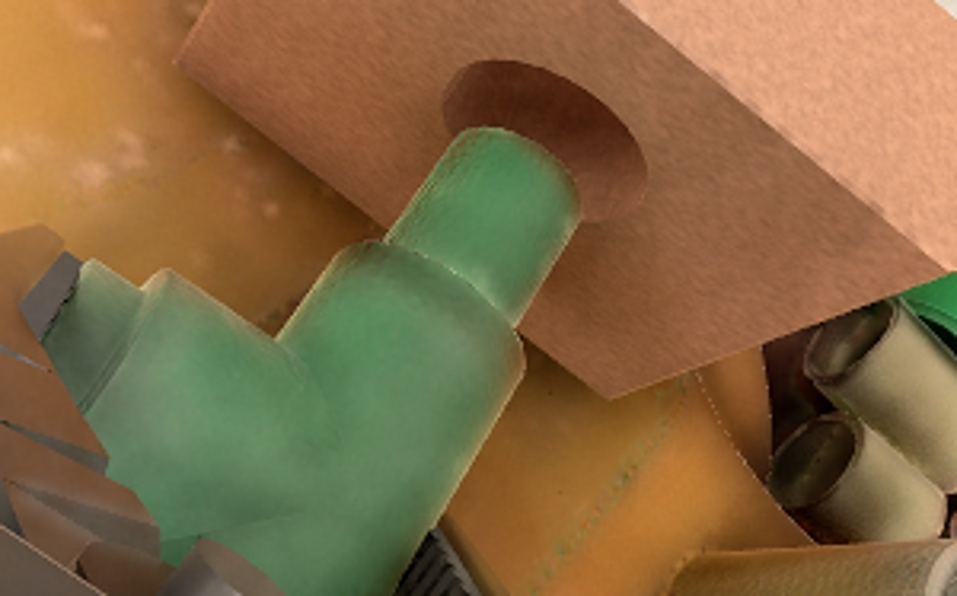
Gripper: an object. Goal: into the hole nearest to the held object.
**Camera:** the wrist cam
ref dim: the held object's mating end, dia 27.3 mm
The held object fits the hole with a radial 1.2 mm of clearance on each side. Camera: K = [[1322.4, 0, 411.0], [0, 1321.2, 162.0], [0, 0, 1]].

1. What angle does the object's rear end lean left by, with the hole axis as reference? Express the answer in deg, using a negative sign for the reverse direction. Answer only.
+1
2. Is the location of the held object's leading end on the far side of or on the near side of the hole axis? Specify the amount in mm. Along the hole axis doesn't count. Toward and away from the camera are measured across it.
far side, 5.2 mm
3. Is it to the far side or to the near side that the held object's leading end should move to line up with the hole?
near side
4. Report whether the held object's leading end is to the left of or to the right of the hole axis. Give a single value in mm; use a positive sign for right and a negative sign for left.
-0.3
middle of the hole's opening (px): [541, 144]
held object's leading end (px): [517, 178]
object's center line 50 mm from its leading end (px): [319, 490]
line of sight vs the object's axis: 57°
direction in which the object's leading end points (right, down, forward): [0.49, -0.70, 0.51]
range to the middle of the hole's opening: 17.4 cm
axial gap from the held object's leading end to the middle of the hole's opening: 3.1 mm
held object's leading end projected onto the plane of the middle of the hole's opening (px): [528, 161]
